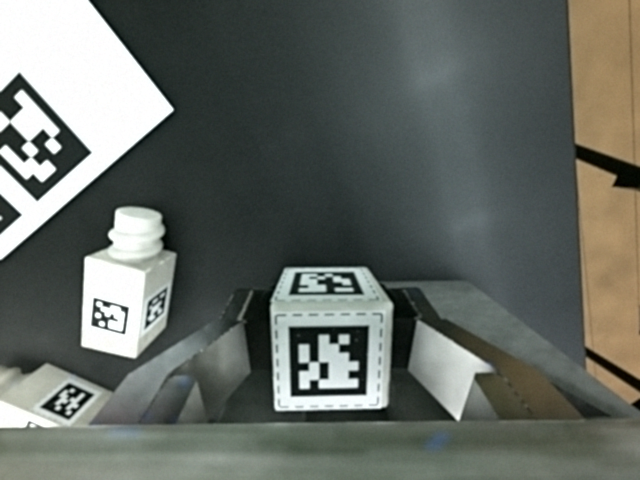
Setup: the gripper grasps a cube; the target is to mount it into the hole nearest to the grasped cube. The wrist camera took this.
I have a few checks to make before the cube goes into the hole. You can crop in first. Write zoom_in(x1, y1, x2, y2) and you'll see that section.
zoom_in(180, 190, 470, 480)
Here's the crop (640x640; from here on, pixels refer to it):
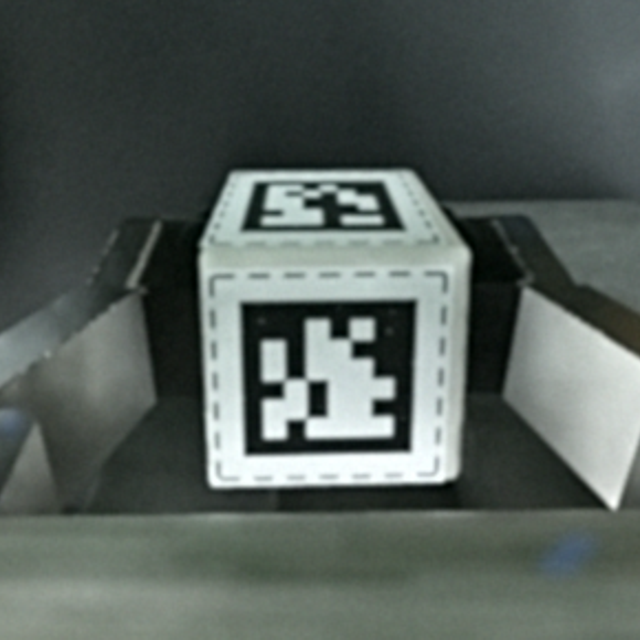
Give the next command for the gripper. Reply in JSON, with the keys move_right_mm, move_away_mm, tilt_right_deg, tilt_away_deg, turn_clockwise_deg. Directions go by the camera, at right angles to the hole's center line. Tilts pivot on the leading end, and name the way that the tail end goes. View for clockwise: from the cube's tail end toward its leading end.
{"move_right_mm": 7.2, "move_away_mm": 0.4, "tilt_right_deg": 0, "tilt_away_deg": -6, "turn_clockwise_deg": 1}
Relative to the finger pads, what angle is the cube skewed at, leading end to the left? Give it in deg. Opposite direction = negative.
0
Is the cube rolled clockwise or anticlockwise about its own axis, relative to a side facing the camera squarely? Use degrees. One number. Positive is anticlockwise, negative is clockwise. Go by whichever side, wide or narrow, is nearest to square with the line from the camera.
+3
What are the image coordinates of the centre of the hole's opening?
(375, 459)
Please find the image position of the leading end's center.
(327, 399)
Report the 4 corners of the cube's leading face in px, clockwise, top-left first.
(234, 339), (408, 336), (461, 487), (206, 493)
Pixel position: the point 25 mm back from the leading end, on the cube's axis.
(327, 235)
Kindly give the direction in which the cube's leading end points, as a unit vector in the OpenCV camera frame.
[0.00, 0.98, 0.18]
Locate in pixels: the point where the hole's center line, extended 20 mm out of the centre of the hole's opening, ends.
(378, 346)
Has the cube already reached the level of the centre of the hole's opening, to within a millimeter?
No
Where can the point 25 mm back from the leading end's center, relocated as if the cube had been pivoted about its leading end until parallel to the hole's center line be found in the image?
(326, 244)
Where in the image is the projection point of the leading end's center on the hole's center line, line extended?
(377, 400)
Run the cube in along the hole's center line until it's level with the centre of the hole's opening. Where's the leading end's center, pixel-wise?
(327, 458)
